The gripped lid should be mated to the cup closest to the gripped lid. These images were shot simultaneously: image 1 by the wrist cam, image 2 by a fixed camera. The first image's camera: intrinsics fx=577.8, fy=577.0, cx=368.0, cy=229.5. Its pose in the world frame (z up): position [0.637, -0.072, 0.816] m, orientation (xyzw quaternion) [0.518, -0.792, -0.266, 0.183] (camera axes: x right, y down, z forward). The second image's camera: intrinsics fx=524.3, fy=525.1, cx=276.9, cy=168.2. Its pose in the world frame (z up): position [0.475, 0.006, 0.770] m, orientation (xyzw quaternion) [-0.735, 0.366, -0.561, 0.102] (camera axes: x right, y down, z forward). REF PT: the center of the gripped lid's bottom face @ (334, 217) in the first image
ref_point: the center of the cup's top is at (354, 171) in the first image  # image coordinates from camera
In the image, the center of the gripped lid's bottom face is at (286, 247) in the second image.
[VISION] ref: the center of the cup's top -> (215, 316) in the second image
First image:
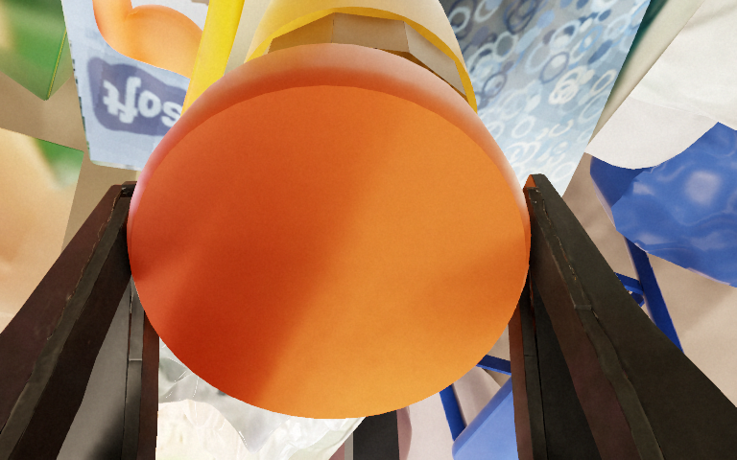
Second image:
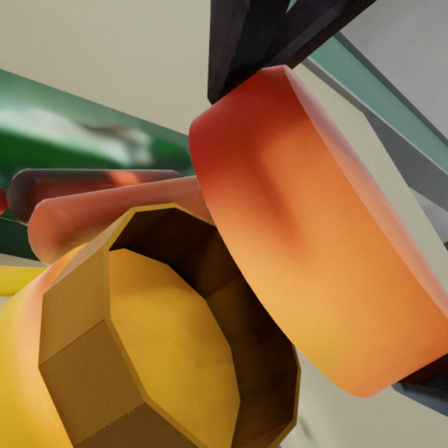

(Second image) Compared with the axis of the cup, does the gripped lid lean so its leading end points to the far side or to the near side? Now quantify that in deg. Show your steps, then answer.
If it were straight, the gripped lid would be seen about 65° from end-on
It's seen about 75° from end-on
Its rear end leans 75 - 65 = 10° to the far side, so its leading end points to the near side
So: Near side, 10°
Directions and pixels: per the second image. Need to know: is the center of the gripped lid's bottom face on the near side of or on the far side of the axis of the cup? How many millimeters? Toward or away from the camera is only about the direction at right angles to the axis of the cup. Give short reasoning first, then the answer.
The second image: leading end at (286, 247), cup at (215, 316)
The first image: leading end at (334, 217), cup at (354, 171)
Let g be the gap along the axis, d the offset away from the second image's camera, and s the offset downward in the second image
s ≈ -4.1 mm
In the second image it looks 21.1 mm out along the axis: 0.82 g + 0.57 d + 0.01 s = 21.1
In the first image it looks 9.5 mm out along the axis: 0.53 g - 0.85 d + 0.01 s = 9.5
Solving: g = 23.4 mm, d = 3.4 mm
So: Far side, 3.4 mm
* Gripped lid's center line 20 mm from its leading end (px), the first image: (332, 269)
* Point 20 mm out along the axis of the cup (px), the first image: (353, 221)
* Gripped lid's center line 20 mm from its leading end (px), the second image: (360, 199)
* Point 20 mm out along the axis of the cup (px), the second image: (279, 274)
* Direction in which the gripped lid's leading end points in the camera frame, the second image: [-0.81, 0.55, 0.19]
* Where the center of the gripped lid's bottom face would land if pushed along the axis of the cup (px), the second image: (212, 296)
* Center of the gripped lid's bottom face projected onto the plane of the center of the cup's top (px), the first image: (337, 159)
